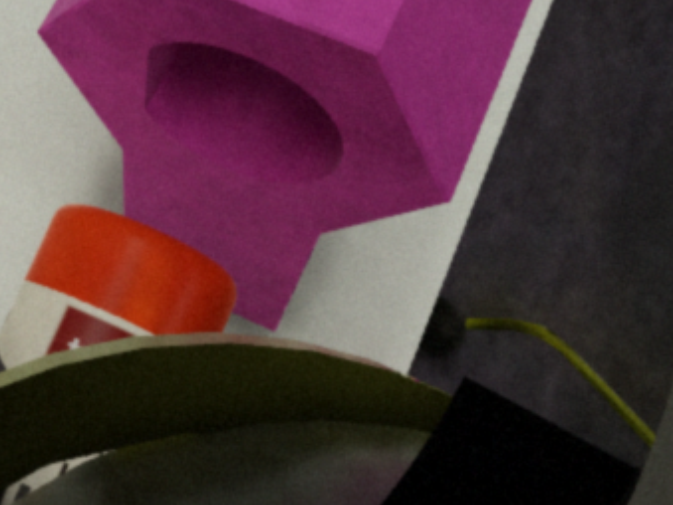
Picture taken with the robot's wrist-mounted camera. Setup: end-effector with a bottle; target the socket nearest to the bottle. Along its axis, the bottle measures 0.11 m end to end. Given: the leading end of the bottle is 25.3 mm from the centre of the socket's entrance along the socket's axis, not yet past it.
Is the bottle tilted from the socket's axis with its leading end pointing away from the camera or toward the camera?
toward
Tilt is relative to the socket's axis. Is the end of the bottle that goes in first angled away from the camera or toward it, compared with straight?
toward
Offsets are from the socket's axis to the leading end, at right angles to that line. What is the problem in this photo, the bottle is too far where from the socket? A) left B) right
A
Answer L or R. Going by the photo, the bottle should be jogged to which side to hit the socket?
R
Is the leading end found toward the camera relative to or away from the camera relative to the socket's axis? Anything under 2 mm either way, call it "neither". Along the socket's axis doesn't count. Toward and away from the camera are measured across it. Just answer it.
away
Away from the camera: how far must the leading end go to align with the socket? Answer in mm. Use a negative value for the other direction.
-3.0
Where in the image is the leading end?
(148, 239)
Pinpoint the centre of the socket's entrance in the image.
(233, 116)
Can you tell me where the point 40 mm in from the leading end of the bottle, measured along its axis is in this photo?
(44, 475)
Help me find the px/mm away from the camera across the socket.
3.0
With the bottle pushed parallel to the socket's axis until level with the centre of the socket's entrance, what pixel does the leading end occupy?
(212, 115)
